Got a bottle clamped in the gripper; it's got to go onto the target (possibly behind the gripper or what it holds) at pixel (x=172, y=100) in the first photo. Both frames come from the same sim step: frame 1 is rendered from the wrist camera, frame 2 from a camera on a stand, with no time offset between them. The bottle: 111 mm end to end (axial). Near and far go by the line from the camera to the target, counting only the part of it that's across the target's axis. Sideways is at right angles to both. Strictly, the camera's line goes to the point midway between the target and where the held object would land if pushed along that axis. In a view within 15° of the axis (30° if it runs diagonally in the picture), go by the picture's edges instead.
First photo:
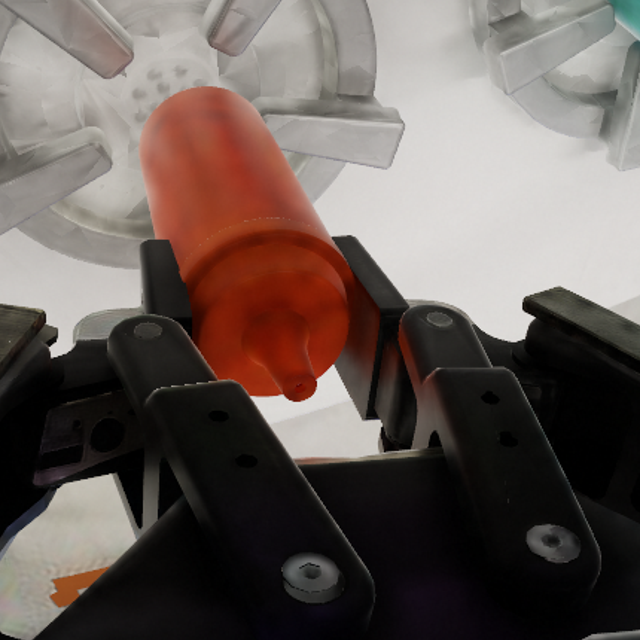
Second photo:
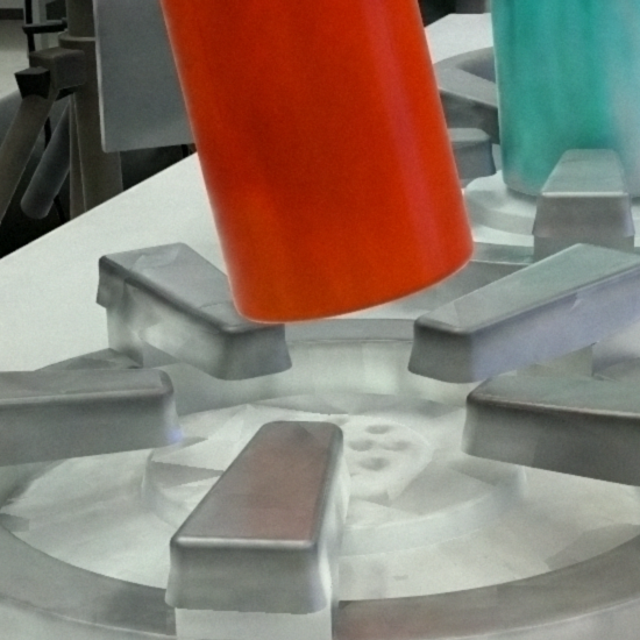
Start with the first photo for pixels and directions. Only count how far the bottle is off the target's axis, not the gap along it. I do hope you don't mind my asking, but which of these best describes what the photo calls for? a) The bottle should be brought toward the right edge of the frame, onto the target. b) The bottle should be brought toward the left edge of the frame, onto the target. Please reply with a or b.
b
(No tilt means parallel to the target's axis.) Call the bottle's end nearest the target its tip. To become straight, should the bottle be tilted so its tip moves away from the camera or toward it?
It should be tilted so its tip moves toward the camera.
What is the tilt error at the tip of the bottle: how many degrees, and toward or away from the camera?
13° away from the camera
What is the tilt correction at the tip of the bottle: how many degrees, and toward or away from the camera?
13° toward the camera
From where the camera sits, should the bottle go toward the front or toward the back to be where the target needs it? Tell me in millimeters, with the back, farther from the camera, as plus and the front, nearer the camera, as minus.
-4 mm
